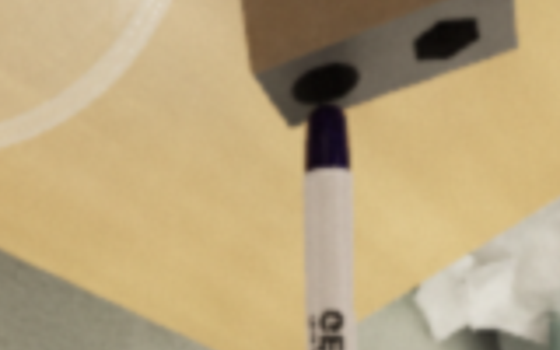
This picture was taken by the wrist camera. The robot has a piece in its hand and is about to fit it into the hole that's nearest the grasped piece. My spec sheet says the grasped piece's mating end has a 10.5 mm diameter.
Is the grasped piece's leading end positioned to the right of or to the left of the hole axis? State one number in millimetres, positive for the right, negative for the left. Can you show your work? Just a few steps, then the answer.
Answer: Leading end at (326, 107), hole at (325, 84)
Gap along the axis ≈ 2.4 mm
Pushed straight in, it lands at (324, 96)
Its miss has a component of 2.3 px to the left
Scale that way ≈ 4.94 px/mm
Offset = 2.3 / 4.94 = 0.5 mm
Answer: -0.5

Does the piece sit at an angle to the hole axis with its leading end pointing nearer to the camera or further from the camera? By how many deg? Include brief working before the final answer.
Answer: If it were straight, the piece would be seen about 61° from end-on
It's seen about 67° from end-on
Its tail end leans 67 - 61 = 6° further from the camera, so its leading end points nearer to the camera
Answer: 6° nearer

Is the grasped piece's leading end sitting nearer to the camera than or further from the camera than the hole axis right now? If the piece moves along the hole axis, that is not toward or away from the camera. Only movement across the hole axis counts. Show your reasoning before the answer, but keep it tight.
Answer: Leading end at (326, 107), hole at (325, 84)
Gap along the axis ≈ 2.4 mm
Pushed straight in, it lands at (324, 96)
Its miss has a component of 11.2 px further from the camera
Scale that way ≈ 2.61 px/mm
Offset = 11.2 / 2.61 = 4.3 mm
Answer: Further

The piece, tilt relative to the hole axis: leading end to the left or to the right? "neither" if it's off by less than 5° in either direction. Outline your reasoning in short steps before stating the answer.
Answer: Leading end at (326, 107)
30 mm back along its center line: (328, 250)
If it were straight, that would be at (346, 243)
The difference has a component of 18.7 px to the left
At about 4.86 px/mm, that's 18.7 / 4.86 = 3.8 mm
Its tail end leans asin(3.8 / 30) = 7° that way, so its leading end points to the right
Answer: Right

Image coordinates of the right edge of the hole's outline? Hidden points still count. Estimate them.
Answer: (359, 75)
